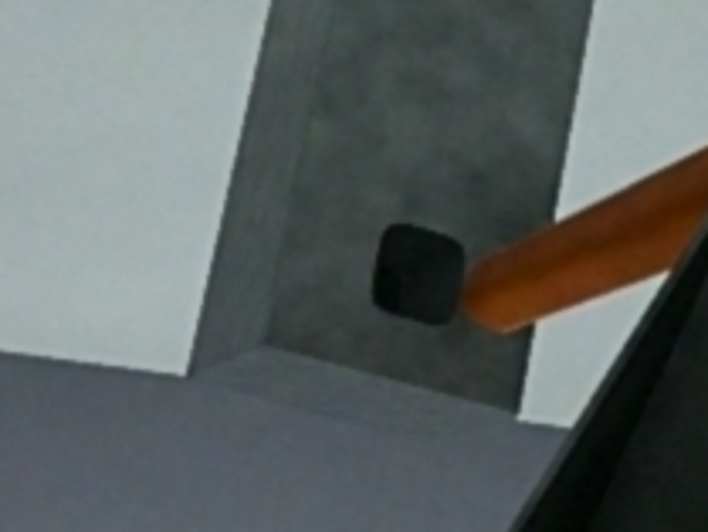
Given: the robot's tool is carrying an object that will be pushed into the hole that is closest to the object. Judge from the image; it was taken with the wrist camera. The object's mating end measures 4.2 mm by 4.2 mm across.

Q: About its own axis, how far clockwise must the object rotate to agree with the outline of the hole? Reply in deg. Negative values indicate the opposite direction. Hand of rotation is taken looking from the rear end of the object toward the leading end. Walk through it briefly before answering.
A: Across its leading end, its midline runs from (463, 282) to (515, 312)
Matched to the hole, that would run from (461, 289) to (517, 305)
So it's rolled about 14° clockwise
Answer: -14
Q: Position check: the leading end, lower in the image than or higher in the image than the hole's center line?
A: lower
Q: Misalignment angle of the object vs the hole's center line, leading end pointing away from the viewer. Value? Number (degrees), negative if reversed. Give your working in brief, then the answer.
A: Leading end at (489, 297)
20 mm back along its center line: (633, 234)
If it were straight, that would be at (630, 242)
The difference has a component of 5.1 px away from the viewer
At about 15.33 px/mm, that's 5.1 / 15.33 = 0.3 mm
Its rear end leans asin(0.3 / 20) = 1° that way, so its leading end points toward the viewer
Answer: -1
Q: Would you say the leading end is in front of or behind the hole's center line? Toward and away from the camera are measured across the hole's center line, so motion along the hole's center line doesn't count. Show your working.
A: Leading end at (489, 297), hole at (418, 274)
Gap along the axis ≈ 4.3 mm
Pushed straight in, it lands at (463, 307)
Its miss has a component of 28.5 px away from the viewer
Scale that way ≈ 14.1 px/mm
Offset = 28.5 / 14.1 = 2.0 mm
Answer: behind
